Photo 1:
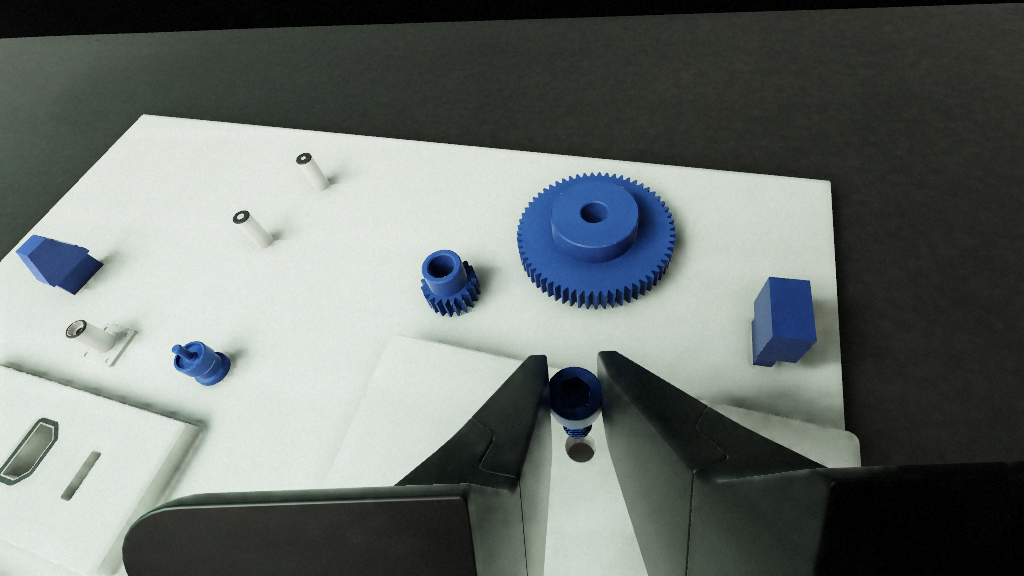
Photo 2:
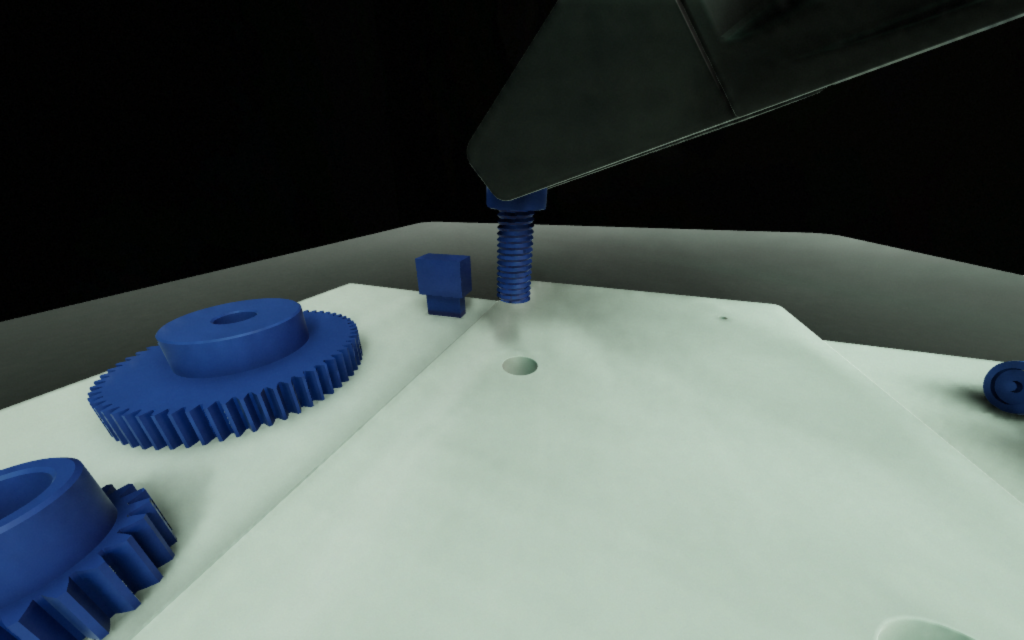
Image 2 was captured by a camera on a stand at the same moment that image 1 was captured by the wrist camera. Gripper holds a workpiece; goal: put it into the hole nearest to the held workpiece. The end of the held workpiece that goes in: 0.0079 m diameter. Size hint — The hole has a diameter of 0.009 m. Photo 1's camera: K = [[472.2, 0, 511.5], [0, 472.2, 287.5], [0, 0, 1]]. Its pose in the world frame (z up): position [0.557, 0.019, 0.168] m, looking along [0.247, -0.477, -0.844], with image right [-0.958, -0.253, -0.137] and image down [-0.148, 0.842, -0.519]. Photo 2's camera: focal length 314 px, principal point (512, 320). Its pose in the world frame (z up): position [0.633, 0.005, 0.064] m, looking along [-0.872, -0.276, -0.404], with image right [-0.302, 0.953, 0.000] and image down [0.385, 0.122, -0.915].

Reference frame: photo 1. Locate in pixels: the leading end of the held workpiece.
(577, 423)
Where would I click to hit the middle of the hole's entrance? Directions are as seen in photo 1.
(580, 446)
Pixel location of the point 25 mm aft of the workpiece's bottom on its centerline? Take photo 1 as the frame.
(574, 396)
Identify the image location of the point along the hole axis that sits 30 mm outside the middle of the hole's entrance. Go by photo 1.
(578, 418)
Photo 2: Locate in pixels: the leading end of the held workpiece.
(513, 297)
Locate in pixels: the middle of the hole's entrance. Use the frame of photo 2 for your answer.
(519, 364)
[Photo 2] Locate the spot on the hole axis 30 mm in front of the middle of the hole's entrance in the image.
(521, 249)
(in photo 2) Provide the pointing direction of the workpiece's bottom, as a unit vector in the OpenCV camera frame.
[-0.03, 0.91, 0.41]
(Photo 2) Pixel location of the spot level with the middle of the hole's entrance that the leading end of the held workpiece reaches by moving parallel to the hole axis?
(513, 365)
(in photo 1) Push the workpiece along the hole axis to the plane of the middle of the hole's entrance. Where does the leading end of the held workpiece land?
(578, 440)
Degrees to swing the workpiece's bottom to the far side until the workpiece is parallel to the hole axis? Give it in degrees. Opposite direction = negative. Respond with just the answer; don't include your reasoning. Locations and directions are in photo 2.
0
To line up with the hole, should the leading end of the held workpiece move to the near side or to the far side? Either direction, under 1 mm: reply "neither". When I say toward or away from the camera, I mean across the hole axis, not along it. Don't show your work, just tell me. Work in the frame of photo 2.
neither
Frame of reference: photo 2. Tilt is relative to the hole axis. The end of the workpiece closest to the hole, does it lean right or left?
It leans left.
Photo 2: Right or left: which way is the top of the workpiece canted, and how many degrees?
Right, 2 degrees
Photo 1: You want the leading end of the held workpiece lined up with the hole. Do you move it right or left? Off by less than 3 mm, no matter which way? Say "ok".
ok
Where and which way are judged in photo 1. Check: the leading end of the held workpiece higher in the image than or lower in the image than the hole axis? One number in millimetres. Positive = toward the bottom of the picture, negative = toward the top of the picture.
-2
